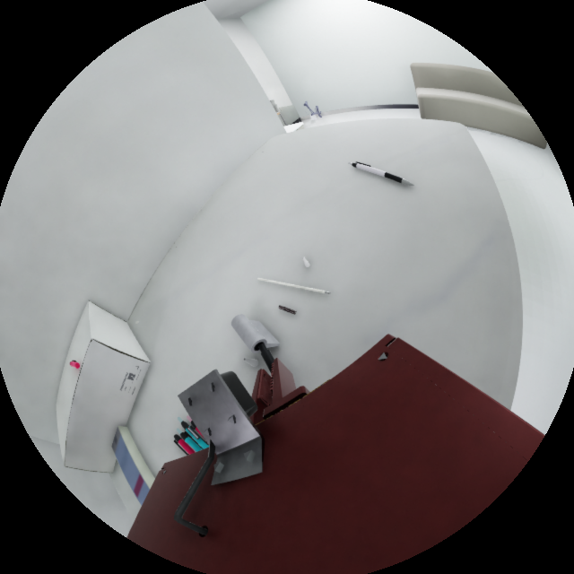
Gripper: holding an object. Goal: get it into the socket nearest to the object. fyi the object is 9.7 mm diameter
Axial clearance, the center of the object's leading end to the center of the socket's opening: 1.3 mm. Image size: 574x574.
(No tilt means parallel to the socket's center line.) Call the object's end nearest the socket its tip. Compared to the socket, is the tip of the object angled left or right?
Right.

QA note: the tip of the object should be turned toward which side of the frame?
Left

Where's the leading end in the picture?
[261, 345]

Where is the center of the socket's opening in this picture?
[259, 346]

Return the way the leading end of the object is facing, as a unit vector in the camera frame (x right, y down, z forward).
[-0.47, -0.57, 0.67]

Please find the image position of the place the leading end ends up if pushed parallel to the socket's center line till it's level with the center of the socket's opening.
[260, 345]

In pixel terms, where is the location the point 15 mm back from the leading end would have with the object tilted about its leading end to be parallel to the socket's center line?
[270, 356]
